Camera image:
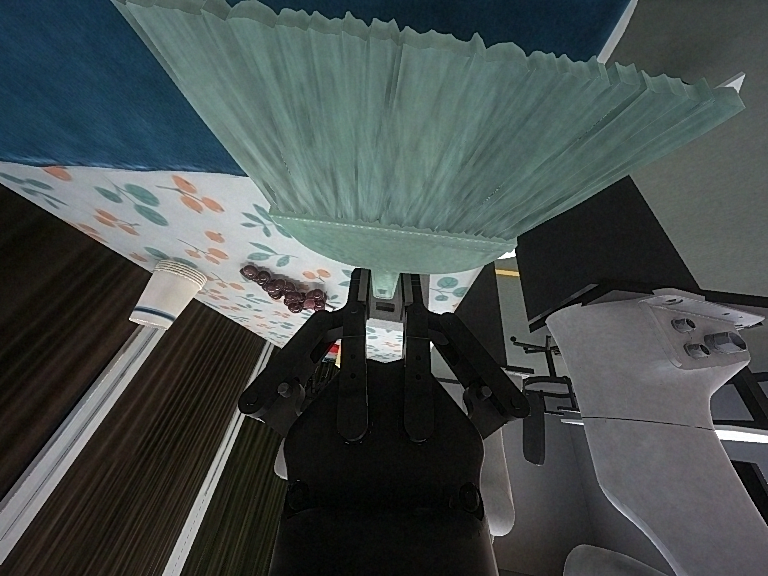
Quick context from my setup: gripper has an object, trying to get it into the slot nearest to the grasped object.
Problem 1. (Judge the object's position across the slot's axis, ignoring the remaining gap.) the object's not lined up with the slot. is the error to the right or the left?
to the left

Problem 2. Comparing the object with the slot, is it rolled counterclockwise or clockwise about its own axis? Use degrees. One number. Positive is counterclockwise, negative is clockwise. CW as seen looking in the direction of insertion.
2

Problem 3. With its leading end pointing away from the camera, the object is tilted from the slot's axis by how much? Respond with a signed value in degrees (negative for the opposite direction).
11

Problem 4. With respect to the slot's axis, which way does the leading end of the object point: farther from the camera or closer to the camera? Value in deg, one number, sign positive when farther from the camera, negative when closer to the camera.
11

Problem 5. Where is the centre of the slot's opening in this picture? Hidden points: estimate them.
(385, 306)

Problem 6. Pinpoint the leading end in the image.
(383, 295)

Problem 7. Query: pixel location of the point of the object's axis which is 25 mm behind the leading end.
(384, 287)

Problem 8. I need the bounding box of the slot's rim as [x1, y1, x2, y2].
[375, 301, 395, 312]

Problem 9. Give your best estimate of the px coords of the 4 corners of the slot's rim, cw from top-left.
(376, 301), (395, 304), (394, 312), (375, 309)

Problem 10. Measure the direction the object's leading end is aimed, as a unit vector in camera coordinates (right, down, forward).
[-0.05, 0.29, 0.95]

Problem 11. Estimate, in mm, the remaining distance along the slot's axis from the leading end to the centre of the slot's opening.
Can't tell exactly at this size: roughly 22 to 47 mm. A closer look would settle it.

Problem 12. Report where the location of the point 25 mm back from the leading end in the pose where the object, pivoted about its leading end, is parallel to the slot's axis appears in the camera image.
(385, 282)

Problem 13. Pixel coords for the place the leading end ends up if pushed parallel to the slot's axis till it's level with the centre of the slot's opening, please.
(381, 306)
